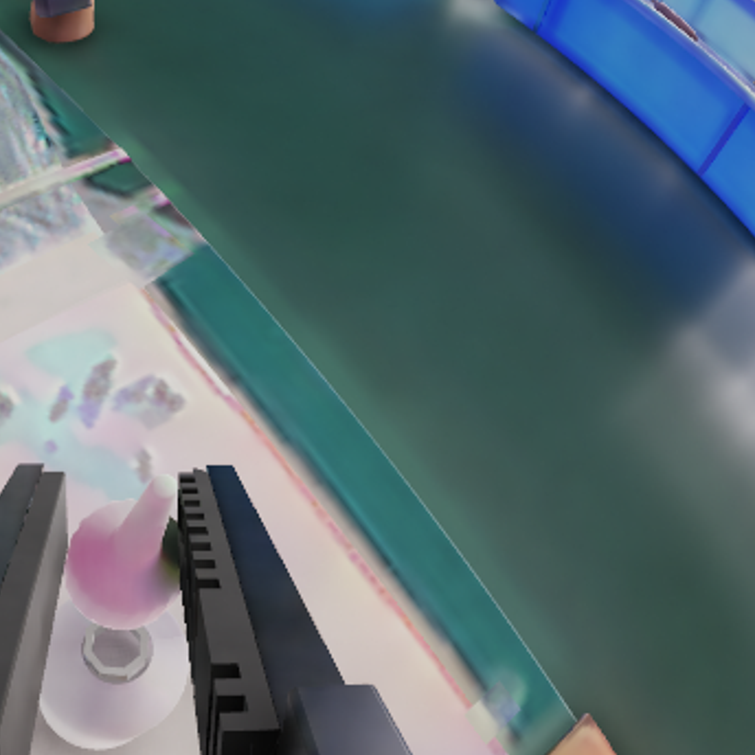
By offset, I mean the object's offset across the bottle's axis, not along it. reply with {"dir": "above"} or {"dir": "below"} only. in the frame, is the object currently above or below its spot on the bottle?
{"dir": "above"}
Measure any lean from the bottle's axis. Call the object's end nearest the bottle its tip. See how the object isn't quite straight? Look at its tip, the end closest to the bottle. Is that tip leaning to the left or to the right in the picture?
Left
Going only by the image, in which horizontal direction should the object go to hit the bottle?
Leftward
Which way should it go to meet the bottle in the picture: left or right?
Left
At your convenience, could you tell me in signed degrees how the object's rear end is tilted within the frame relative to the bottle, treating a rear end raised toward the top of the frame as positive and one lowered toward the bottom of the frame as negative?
-2°
